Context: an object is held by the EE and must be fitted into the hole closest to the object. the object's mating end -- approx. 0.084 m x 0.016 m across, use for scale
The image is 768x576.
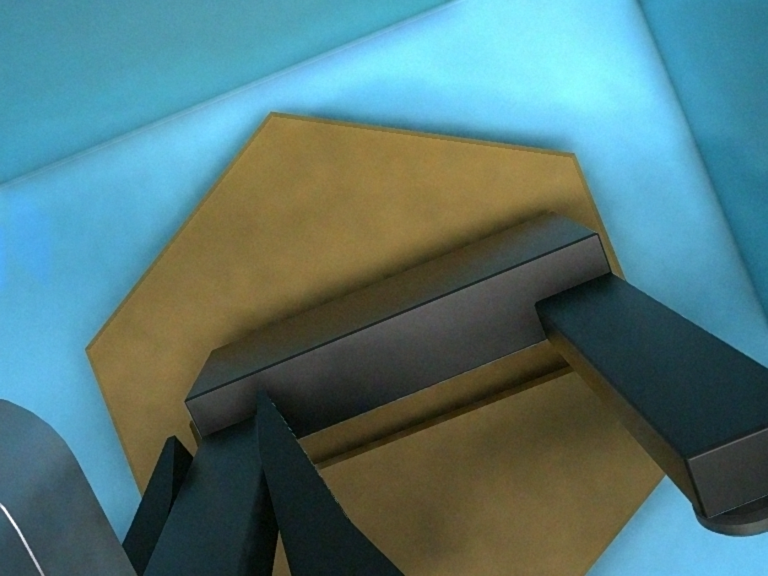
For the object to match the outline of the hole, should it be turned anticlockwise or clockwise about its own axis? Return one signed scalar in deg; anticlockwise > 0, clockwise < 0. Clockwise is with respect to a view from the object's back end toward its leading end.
-1

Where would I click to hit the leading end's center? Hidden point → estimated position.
(394, 312)

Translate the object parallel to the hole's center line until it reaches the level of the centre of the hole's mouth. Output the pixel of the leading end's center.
(394, 312)

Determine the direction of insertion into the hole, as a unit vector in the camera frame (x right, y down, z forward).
[0.05, 0.01, 1.00]

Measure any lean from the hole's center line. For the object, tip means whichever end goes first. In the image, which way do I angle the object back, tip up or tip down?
Tip down

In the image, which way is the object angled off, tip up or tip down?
Tip up

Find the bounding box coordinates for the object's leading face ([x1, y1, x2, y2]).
[210, 209, 578, 411]

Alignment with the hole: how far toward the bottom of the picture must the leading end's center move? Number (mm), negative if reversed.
19.3

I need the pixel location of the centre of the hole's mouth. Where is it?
(382, 395)

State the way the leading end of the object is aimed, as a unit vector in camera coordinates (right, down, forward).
[-0.05, -0.21, 0.98]

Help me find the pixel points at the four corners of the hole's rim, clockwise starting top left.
(187, 421), (546, 280), (581, 368), (221, 508)

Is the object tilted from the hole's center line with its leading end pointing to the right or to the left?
Left

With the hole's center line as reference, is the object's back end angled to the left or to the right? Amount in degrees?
Right, 5°

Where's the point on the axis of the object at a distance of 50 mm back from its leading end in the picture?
(411, 381)
